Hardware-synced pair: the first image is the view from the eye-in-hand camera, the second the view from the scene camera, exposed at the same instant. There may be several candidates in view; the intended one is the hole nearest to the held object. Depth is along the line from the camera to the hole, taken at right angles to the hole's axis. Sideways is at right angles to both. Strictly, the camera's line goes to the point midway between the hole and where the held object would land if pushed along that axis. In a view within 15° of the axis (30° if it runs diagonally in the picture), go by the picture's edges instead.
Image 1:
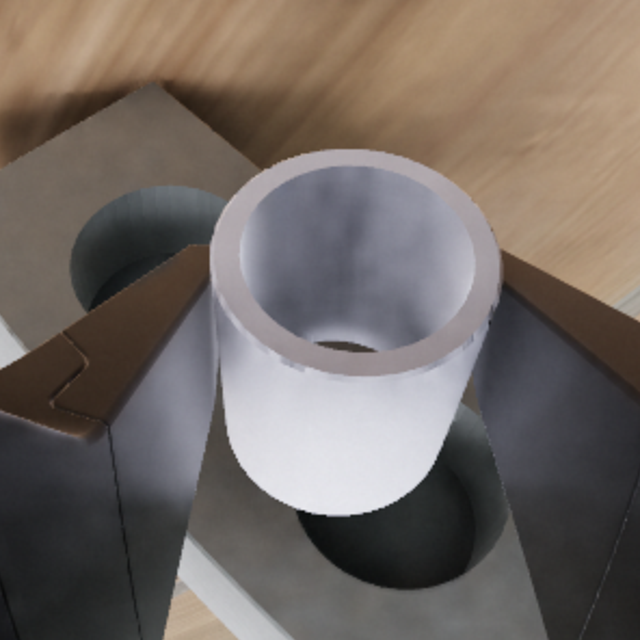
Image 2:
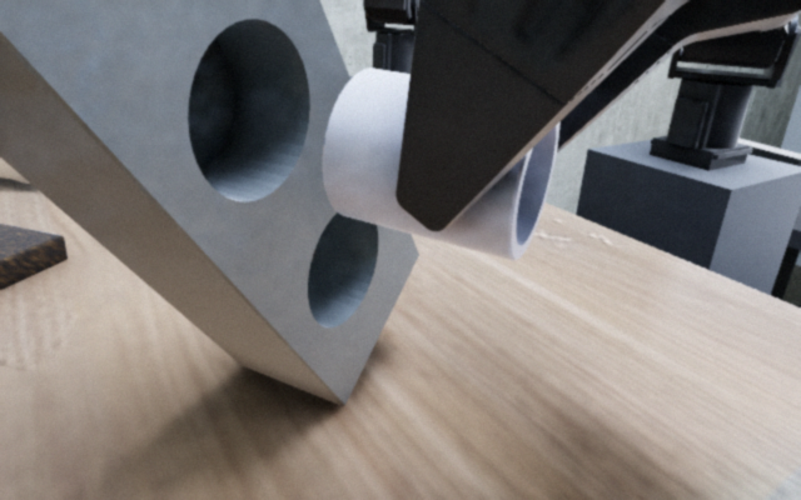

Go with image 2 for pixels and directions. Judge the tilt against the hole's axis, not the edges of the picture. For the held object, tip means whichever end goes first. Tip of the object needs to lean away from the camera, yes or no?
Yes
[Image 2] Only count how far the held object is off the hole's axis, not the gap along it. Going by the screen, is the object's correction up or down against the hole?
The correction is up on the screen.
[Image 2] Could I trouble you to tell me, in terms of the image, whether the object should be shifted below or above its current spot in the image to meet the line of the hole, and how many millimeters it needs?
Above, 2.4 mm
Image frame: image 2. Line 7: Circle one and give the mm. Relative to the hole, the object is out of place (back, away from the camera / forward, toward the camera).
Back, away from the camera, 14.2 mm
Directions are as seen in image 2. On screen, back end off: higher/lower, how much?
Lower, 2°
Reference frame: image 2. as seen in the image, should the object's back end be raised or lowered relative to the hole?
it should be raised.
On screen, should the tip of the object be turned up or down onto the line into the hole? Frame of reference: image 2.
down
